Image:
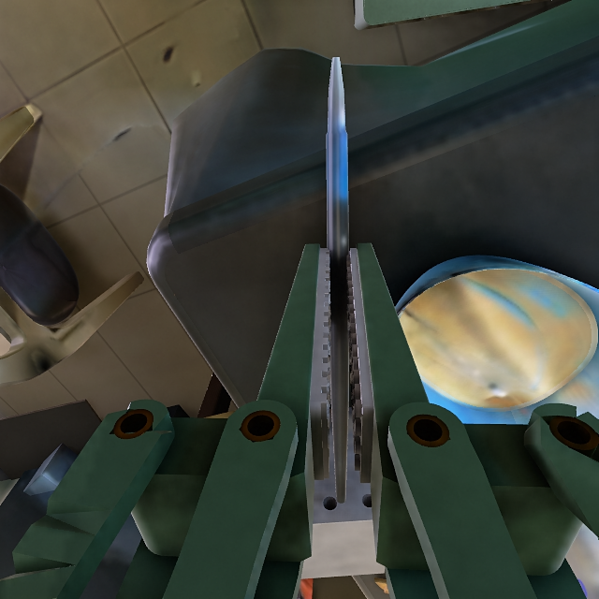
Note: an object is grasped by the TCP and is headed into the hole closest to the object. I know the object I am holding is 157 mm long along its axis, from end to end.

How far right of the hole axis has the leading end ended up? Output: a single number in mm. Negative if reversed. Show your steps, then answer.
Leading end at (341, 501), hole at (330, 503)
Gap along the axis ≈ 5.6 mm
Pushed straight in, it lands at (340, 509)
Its miss has a component of 10.9 px right
Scale that way ≈ 2.42 px/mm
Offset = 10.9 / 2.42 = 4.5 mm
So: +4.5
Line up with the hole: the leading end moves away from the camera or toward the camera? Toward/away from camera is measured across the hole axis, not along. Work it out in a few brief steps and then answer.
Leading end at (341, 501), hole at (330, 503)
Gap along the axis ≈ 5.6 mm
Pushed straight in, it lands at (340, 509)
Its miss has a component of 5.1 px toward the camera
Scale that way ≈ 2.3 px/mm
Offset = 5.1 / 2.3 = 2.2 mm
So: away
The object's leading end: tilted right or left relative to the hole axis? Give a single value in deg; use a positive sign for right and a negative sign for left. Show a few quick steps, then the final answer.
Leading end at (341, 501)
50 mm back along its center line: (339, 396)
If it were straight, that would be at (343, 415)
The difference has a component of 3.6 px left
At about 2.87 px/mm, that's 3.6 / 2.87 = 1.3 mm
Its tail end leans asin(1.3 / 50) = 1° that way, so its leading end points right
So: +1
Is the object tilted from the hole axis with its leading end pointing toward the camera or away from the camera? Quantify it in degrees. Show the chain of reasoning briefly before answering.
If it were straight, the object would be seen about 32° from end-on
It's seen about 43° from end-on
Its tail end leans 43 - 32 = 11° away from the camera, so its leading end points toward the camera
So: toward, 11°
